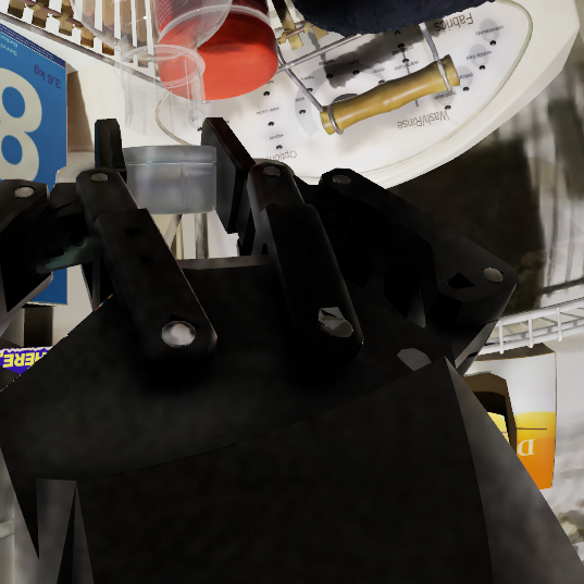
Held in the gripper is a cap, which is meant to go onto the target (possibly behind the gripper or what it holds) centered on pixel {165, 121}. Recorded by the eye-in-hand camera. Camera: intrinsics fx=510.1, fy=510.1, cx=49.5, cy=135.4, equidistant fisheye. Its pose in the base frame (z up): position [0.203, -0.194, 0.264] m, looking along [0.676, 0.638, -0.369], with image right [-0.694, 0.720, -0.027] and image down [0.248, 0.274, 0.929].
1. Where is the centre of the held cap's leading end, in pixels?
(166, 149)
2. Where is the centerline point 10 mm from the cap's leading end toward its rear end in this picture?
(166, 181)
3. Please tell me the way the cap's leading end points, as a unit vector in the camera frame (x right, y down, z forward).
[0.00, -0.99, 0.11]
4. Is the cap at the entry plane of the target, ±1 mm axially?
no
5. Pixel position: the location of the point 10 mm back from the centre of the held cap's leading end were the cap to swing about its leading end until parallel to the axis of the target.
(167, 180)
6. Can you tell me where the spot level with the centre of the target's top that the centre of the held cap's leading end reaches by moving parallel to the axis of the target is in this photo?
(164, 120)
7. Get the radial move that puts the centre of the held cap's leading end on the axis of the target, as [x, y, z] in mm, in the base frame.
[0.7, 1.4, 0.0]
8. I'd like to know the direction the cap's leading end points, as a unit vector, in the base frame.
[-0.17, -0.21, -0.96]
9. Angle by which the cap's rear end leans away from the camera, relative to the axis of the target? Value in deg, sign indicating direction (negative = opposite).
15.5
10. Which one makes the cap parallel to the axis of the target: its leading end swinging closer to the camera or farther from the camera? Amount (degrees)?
15.5° farther
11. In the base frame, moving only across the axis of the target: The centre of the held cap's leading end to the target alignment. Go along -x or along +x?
+x
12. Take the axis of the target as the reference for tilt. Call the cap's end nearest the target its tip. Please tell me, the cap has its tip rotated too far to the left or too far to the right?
Too far to the right.
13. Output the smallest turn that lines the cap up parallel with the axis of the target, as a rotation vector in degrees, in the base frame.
[12, -10, 0]
